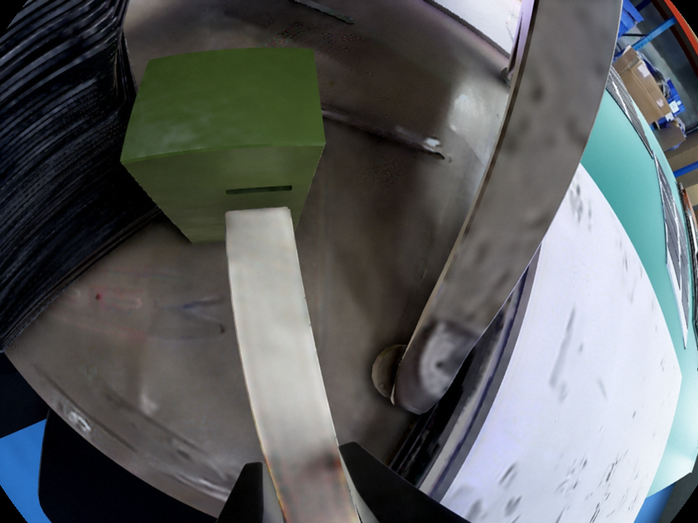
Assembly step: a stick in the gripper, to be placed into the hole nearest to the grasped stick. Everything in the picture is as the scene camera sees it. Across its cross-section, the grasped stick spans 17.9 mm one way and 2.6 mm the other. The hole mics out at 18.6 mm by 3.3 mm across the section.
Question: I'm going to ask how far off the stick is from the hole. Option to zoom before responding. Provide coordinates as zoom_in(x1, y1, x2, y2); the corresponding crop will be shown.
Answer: zoom_in(50, 40, 440, 430)
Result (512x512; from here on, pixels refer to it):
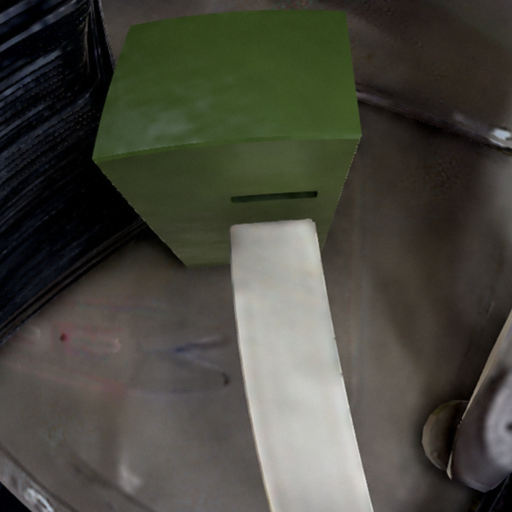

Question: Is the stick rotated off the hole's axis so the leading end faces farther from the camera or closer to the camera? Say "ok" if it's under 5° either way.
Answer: farther

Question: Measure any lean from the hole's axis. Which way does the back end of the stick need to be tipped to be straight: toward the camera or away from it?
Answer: The back end needs to be tipped away from the camera.

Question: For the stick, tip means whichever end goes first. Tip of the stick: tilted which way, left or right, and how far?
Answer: 2° to the left

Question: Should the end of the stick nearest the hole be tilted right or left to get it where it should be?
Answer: right

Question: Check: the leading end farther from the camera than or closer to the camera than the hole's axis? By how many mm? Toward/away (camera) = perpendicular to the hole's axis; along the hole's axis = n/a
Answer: closer, 0.2 mm

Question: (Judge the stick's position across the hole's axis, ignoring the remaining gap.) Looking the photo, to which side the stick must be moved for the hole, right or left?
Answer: Right

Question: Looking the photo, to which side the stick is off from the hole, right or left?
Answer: Left

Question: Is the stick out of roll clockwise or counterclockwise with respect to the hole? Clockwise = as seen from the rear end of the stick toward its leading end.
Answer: clockwise

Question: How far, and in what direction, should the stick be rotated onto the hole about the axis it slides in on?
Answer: 5 degrees counterclockwise
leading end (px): (271, 223)
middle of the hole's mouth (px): (274, 196)
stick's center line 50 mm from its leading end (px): (314, 479)
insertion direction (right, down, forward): [-0.14, -0.98, 0.15]
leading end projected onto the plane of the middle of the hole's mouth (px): (270, 196)
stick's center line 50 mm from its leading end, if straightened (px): (301, 472)
